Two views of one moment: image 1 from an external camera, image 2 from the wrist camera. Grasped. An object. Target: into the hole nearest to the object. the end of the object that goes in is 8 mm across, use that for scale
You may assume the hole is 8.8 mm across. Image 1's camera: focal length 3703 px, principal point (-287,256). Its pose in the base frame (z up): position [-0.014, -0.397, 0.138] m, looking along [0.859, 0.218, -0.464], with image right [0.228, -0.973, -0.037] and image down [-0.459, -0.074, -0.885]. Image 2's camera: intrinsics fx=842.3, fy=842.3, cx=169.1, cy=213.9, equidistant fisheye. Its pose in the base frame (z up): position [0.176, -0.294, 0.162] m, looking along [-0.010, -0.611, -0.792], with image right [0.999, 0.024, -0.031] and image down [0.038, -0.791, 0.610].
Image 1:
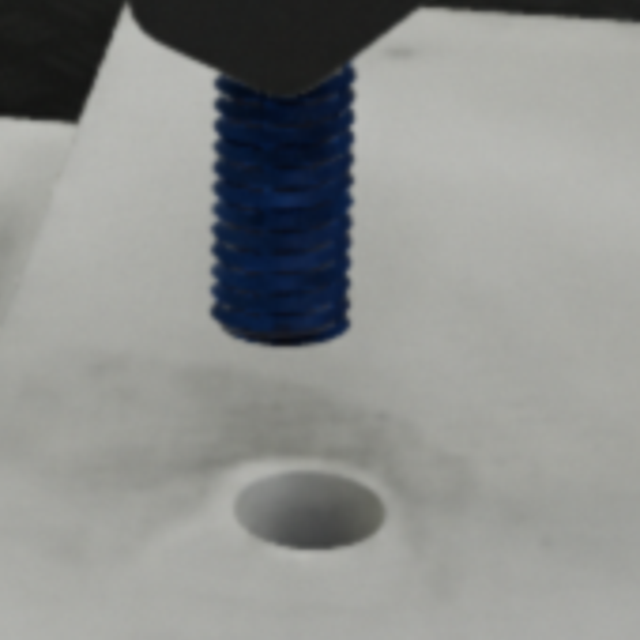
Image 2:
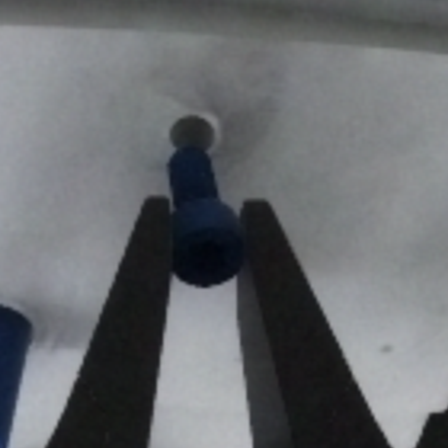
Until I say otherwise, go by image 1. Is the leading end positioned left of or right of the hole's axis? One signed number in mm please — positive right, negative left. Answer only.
-2.2

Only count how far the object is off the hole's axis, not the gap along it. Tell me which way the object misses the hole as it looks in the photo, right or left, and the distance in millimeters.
Left, 2.2 millimeters

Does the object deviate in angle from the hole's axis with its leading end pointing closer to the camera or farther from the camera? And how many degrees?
7 degrees closer

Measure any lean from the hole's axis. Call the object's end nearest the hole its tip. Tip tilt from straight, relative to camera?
7° toward the camera.
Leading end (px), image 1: (279,322)
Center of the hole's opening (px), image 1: (308,507)
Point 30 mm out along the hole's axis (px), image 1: (329,54)
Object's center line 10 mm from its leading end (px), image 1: (283,160)
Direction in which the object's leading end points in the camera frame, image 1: [0.04, 0.94, 0.35]
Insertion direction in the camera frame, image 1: [0.04, 0.89, 0.46]
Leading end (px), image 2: (188,163)
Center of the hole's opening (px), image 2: (192,135)
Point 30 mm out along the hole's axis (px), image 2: (190,230)
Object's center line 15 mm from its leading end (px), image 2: (198,210)
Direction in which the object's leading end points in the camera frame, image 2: [-0.09, -0.59, 0.80]
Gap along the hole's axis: 12.9 mm
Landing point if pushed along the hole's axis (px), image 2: (189,126)
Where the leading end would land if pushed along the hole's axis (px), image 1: (272,510)
